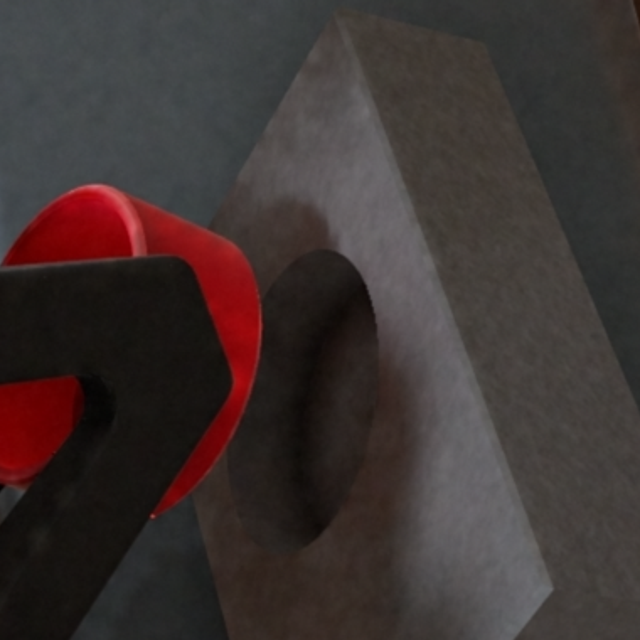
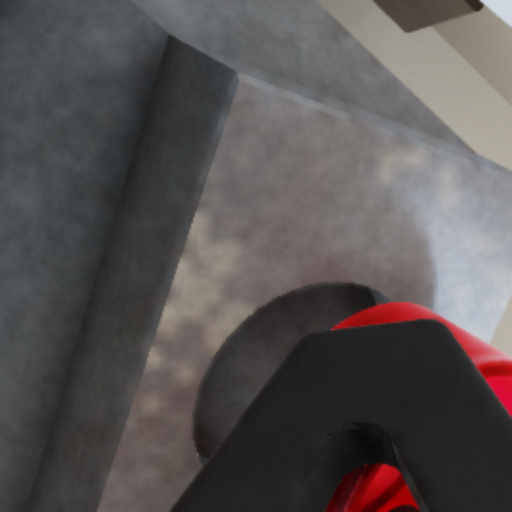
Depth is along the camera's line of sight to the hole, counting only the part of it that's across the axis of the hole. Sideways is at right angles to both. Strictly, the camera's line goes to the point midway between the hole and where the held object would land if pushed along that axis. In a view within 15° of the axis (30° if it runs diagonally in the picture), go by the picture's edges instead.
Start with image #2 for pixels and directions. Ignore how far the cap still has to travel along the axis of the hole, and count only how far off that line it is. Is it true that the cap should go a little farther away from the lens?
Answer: Yes

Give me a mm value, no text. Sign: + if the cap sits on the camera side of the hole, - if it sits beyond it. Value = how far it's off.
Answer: 4

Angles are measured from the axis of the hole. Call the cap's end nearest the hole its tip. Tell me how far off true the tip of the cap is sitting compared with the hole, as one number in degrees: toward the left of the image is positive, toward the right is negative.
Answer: 6.3°

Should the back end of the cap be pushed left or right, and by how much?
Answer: Left, 6.3°

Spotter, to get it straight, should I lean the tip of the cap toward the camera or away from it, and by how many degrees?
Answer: Away from the camera, 10.3°

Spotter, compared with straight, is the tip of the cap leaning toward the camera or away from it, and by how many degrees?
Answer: Toward the camera, 10.3°

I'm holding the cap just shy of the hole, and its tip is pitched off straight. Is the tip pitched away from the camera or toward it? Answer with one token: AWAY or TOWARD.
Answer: TOWARD
